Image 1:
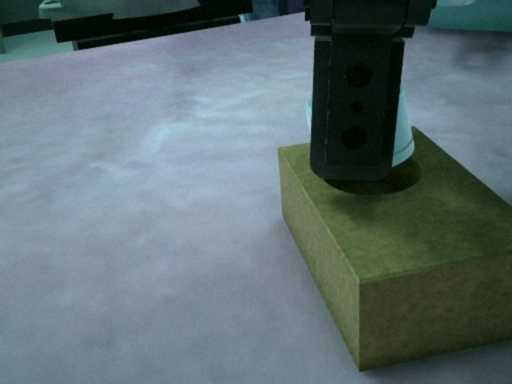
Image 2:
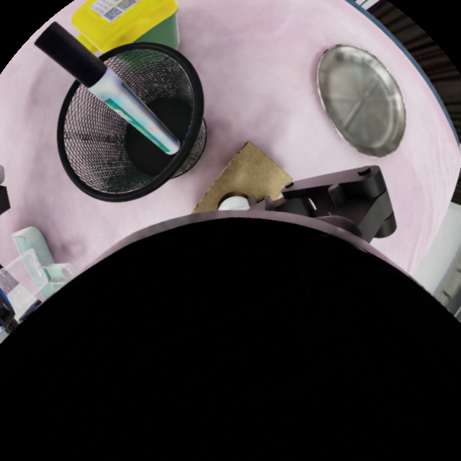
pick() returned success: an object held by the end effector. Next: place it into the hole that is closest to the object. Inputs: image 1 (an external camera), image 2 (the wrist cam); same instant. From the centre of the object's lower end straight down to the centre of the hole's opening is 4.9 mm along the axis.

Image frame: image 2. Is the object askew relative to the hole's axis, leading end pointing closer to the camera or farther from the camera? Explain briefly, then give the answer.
If it were straight, the object would be seen about 16° from end-on
It's seen about 26° from end-on
Its rear end leans 26 - 16 = 10° farther from the camera, so its leading end points closer to the camera
Answer: Closer
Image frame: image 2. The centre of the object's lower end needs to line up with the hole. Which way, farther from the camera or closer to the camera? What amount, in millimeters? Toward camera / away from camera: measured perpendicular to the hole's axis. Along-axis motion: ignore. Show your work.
Image 2: leading end at (235, 213), hole at (235, 209)
Image 1: leading end at (364, 155), hole at (370, 171)
Let g be the gap along the axis, d the offset away from image 2's camera, and s the offset to the right in image 2
s ≈ -0.5 mm
In image 2 it looks 3.3 mm out along the axis: 0.26 g + 0.97 d + 0.01 s = 3.3
In image 1 it looks 4.8 mm out along the axis: 0.89 g + 0.12 d - 0.43 s = 4.8
Solving: g = 4.9 mm, d = 2.1 mm
Answer: 2.1 mm closer
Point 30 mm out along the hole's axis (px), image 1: (371, 75)
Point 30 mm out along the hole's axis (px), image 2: (238, 219)
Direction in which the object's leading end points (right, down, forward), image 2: [-0.09, -0.51, 0.86]
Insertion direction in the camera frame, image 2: [-0.05, -0.35, 0.93]
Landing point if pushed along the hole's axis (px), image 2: (235, 211)
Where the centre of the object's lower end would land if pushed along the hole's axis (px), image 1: (364, 169)
